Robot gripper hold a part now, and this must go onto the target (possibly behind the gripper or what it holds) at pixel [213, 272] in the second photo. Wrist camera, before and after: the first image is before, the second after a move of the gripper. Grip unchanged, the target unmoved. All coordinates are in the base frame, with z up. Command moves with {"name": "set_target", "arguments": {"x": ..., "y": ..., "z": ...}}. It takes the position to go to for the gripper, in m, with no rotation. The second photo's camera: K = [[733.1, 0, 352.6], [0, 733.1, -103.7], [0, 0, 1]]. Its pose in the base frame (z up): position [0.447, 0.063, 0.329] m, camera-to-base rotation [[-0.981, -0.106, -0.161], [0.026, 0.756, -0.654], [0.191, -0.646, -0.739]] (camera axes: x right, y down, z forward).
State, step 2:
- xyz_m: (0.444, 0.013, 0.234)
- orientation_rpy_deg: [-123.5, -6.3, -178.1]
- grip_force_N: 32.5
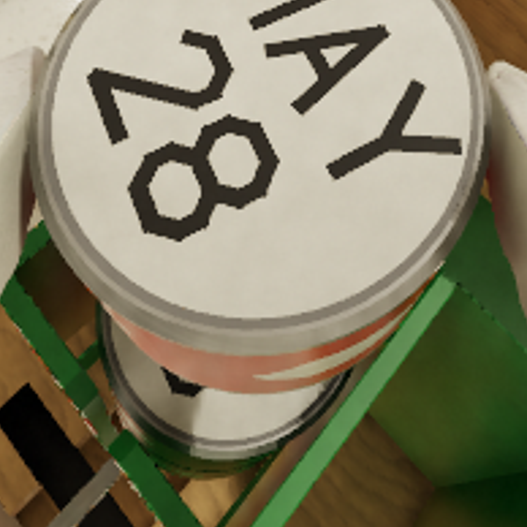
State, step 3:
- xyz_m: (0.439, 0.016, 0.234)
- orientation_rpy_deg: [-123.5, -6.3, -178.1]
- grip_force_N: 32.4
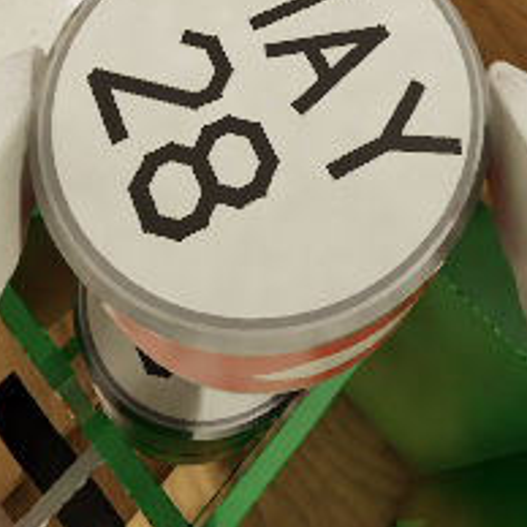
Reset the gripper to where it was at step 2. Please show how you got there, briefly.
Now at (0.439, 0.016, 0.234)
Move by (0.005, -0.003, 0.000)
x: 0.439 + 0.005 = 0.444
y: 0.016 - 0.003 = 0.013
z: 0.234 + 0.000 = 0.234
=> {"name": "set_target", "arguments": {"x": 0.444, "y": 0.013, "z": 0.234}}
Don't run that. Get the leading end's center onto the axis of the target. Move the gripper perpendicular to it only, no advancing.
{"name": "set_target", "arguments": {"x": 0.445, "y": 0.017, "z": 0.234}}
